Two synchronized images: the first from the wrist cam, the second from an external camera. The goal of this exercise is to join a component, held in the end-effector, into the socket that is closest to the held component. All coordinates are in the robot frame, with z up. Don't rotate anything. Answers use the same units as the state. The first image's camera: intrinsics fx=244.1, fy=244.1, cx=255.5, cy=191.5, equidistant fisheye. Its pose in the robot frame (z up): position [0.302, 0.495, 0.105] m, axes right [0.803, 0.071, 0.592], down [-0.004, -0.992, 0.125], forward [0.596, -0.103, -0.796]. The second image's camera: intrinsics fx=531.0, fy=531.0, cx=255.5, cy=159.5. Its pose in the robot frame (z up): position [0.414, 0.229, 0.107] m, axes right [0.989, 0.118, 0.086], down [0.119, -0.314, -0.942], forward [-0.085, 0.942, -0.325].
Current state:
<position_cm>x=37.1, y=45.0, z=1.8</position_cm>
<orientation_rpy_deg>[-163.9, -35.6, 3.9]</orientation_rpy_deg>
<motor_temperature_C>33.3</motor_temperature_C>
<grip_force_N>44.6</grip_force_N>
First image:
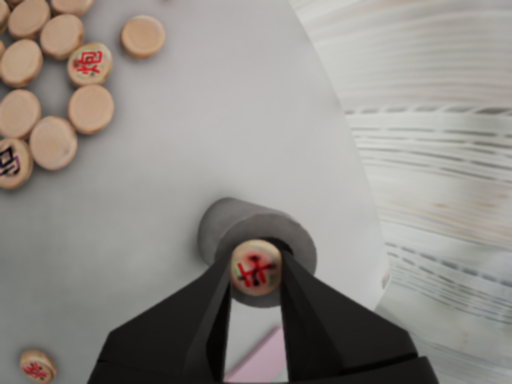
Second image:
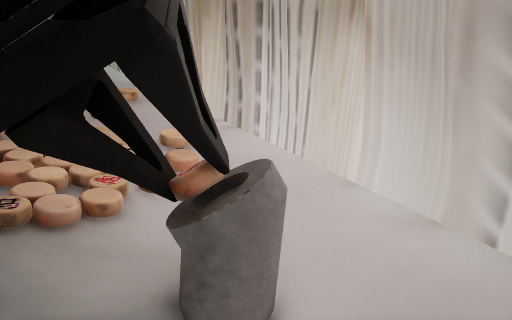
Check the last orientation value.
[-163.9, -35.6, 3.9]
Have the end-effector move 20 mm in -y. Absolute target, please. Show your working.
Now at x=37.1, y=45.0, z=1.8
Move by x=0.0, y=-2.0, z=0.0
x: 37.1 + 0.0 = 37.1
y: 45.0 - 2.0 = 43.0
z: 1.8 + 0.0 = 1.8
Final answer: x=37.1, y=43.0, z=1.8
